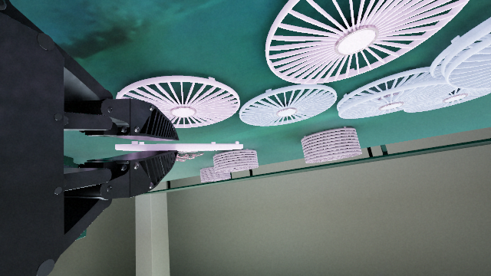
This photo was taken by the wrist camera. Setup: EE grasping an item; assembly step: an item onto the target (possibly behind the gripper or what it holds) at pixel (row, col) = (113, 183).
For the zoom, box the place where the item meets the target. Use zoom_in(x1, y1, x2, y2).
zoom_in(80, 40, 260, 220)
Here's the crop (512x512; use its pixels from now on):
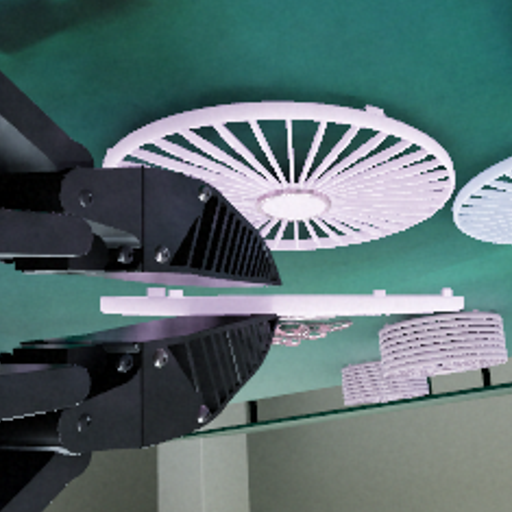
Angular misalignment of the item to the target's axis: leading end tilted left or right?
Right
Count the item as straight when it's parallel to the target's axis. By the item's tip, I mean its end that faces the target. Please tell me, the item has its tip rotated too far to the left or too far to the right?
Too far to the right.
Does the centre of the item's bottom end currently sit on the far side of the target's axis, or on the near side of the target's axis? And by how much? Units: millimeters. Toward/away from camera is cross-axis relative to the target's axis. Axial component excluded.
Hard to tell from this view: probably between 0.0 mm and 12.0 mm to the far side. I'd look again from closer, or from another side.
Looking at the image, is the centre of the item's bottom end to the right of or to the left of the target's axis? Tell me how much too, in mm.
0.7 mm left
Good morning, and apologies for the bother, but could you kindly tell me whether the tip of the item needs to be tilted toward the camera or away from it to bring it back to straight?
Away
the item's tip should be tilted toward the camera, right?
no
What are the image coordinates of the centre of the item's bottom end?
(297, 289)
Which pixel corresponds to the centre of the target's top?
(294, 209)
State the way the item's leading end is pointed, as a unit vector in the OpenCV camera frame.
[0.00, -1.00, 0.03]
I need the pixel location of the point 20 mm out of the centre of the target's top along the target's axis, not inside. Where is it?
(297, 253)
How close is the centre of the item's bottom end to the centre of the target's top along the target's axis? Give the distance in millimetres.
34.8 mm
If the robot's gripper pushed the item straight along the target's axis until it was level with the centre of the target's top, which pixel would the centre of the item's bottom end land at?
(292, 212)
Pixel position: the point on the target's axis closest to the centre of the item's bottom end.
(299, 286)
